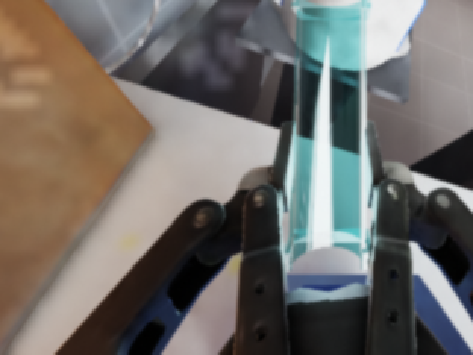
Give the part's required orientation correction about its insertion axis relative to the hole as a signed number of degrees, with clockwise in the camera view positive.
-16°
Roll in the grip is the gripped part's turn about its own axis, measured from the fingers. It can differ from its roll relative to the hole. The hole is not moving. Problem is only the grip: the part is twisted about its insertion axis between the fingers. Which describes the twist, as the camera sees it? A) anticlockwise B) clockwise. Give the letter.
B
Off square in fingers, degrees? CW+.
+6°
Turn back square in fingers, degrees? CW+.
-6°
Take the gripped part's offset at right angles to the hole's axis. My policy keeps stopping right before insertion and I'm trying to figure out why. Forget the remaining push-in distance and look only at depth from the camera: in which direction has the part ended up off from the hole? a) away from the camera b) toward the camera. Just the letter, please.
a
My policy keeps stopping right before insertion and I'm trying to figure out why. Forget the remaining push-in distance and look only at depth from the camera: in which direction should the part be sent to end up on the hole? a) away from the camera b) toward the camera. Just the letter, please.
b
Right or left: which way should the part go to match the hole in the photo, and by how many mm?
Right, 15.3 mm
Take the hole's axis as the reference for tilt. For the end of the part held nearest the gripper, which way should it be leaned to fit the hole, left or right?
right
